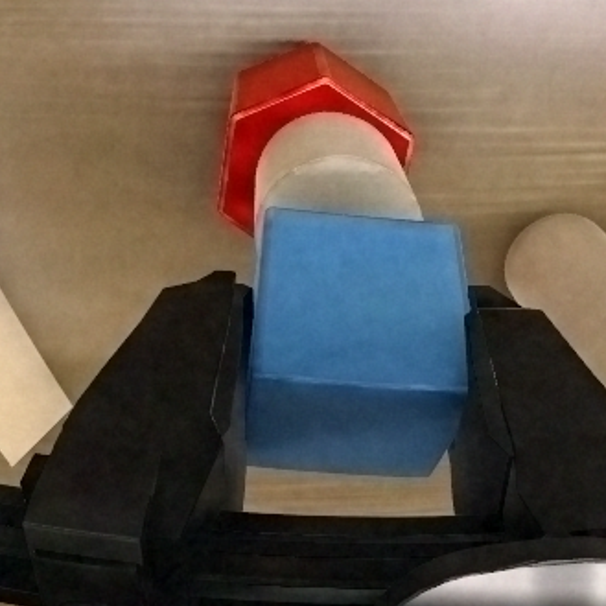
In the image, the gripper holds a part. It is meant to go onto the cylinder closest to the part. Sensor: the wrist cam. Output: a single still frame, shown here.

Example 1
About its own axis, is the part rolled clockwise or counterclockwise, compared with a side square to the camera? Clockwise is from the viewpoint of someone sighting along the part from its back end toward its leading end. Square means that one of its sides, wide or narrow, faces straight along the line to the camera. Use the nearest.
Clockwise
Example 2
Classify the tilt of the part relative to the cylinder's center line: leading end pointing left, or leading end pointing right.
Right
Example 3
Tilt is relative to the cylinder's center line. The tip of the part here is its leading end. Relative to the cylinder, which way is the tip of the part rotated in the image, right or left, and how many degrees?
Right, 8.6 degrees
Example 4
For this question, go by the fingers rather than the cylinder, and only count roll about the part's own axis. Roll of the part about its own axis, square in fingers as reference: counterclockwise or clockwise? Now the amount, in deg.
Clockwise, 6.6°
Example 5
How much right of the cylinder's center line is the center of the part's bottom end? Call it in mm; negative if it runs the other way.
+0.6
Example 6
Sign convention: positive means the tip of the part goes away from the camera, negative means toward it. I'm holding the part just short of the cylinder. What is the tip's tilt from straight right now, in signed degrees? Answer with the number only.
-26.1
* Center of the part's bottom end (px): [349, 270]
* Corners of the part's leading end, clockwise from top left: [264, 201], [462, 221], [420, 326], [249, 310]
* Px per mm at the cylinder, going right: 5.9
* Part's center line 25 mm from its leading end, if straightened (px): [365, 353]
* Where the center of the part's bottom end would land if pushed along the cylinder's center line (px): [342, 234]
